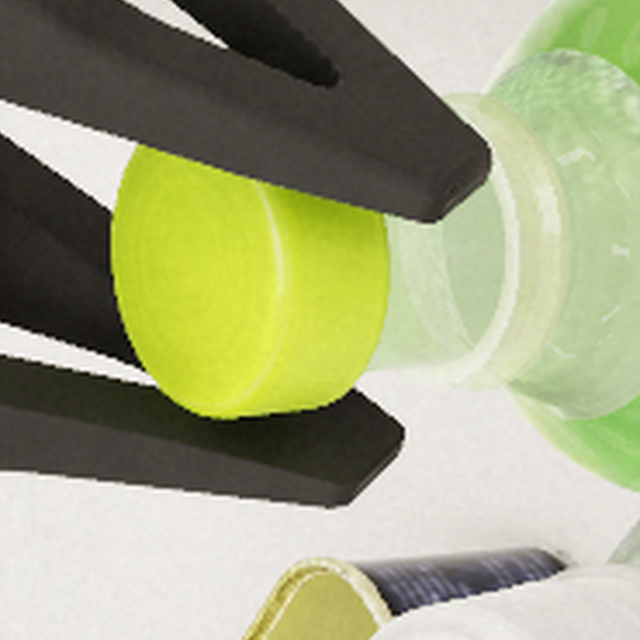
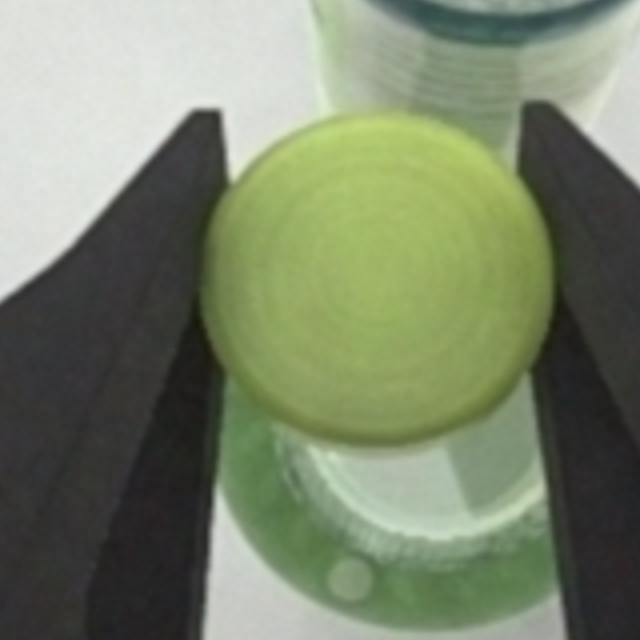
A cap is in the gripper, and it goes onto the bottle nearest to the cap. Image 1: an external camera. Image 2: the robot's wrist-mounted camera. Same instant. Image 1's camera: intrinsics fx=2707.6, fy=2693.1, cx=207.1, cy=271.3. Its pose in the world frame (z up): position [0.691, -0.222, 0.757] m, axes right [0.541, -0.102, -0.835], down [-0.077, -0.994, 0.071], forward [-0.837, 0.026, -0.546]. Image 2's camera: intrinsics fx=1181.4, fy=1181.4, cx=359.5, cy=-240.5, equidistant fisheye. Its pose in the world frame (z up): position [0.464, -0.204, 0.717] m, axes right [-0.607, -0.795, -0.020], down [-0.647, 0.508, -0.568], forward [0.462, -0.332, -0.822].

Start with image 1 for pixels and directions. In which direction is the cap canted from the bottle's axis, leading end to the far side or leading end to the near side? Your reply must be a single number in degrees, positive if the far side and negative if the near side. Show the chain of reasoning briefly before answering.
If it were straight, the cap would be seen about 55° from end-on
It's seen about 53° from end-on
Its rear end leans 55 - 53 = 2° to the near side, so its leading end points to the far side
Answer: 2
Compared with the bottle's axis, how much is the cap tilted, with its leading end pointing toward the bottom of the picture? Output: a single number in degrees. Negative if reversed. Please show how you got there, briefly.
Leading end at (291, 253)
10 mm back along its center line: (206, 262)
If it were straight, that would be at (204, 260)
The difference has a component of 2.4 px toward the bottom of the picture
At about 10.57 px/mm, that's 2.4 / 10.57 = 0.2 mm
Its rear end leans asin(0.2 / 10) = 1° that way, so its leading end points toward the top of the picture
Answer: -1
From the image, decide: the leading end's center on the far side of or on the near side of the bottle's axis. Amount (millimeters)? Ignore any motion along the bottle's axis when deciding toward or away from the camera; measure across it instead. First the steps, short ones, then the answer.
Leading end at (291, 253), bottle at (347, 249)
Gap along the axis ≈ 14.7 mm
Pushed straight on, it lands at (413, 243)
Its miss has a component of 66.0 px to the near side
Scale that way ≈ 5.95 px/mm
Offset = 66.0 / 5.95 = 11.1 mm
Answer: near side, 11.1 mm
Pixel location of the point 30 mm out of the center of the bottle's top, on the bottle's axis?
(96, 270)
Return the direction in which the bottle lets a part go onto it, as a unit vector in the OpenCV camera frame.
[0.83, -0.07, 0.55]
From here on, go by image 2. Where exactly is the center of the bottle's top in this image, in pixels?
(443, 402)
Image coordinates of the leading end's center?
(377, 297)
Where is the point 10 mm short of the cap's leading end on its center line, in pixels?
(376, 275)
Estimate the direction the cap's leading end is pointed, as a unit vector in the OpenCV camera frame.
[0.02, 0.60, 0.80]
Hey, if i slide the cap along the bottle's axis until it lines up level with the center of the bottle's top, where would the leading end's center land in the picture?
(378, 318)
